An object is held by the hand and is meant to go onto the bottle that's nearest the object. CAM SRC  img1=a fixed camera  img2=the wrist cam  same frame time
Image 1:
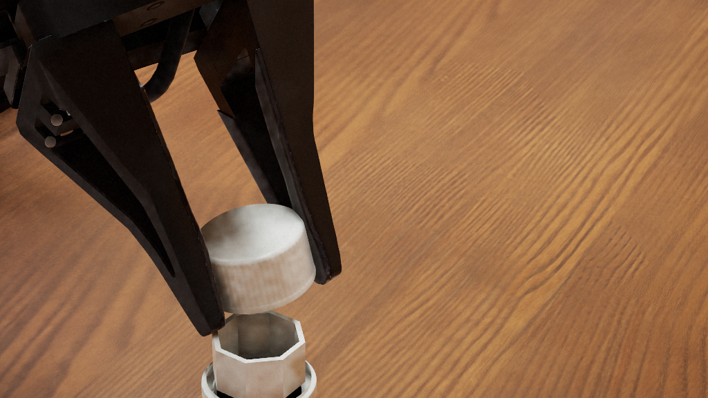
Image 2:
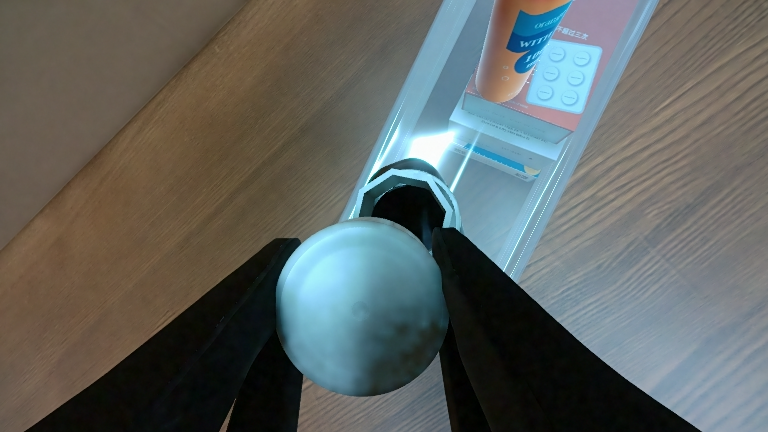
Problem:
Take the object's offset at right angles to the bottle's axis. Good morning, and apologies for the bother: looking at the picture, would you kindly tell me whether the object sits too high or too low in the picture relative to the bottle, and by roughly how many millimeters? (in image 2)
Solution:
Too low, by 14.6 mm
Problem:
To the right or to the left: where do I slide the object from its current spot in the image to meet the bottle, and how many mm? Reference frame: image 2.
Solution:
To the right, 6.2 mm
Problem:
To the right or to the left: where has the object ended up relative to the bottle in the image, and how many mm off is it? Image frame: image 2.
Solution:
To the left, 6.2 mm
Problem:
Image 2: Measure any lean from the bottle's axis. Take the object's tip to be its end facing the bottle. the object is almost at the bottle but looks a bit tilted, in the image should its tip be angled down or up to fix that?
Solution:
its tip should be angled down.
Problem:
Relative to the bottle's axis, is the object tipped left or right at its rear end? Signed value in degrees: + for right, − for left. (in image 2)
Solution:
9.9
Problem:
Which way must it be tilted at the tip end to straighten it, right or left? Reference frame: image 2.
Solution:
right
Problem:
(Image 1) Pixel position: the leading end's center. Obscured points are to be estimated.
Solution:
(260, 281)
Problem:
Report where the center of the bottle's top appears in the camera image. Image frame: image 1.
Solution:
(258, 335)
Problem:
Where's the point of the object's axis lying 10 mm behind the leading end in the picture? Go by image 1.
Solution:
(252, 249)
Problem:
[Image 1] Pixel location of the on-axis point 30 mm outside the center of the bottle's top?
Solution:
(256, 234)
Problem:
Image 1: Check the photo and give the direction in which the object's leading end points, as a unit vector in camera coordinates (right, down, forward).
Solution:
[0.17, 0.85, 0.50]
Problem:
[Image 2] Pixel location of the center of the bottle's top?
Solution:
(399, 219)
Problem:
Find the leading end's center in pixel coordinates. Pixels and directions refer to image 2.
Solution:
(367, 285)
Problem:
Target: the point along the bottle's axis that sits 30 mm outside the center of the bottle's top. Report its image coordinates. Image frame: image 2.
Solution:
(369, 209)
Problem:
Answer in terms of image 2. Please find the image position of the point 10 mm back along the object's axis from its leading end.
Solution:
(363, 300)
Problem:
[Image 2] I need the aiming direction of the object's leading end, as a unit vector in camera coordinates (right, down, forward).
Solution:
[0.02, -0.01, 1.00]
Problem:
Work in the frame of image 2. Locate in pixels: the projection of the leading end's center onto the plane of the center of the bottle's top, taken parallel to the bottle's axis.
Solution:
(374, 281)
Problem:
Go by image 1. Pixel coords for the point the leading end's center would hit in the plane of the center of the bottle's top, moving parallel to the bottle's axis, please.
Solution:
(260, 301)
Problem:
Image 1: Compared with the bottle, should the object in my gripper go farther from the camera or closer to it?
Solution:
It should go closer to the camera.
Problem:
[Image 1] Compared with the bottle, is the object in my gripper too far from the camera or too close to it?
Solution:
It's too far from the camera.
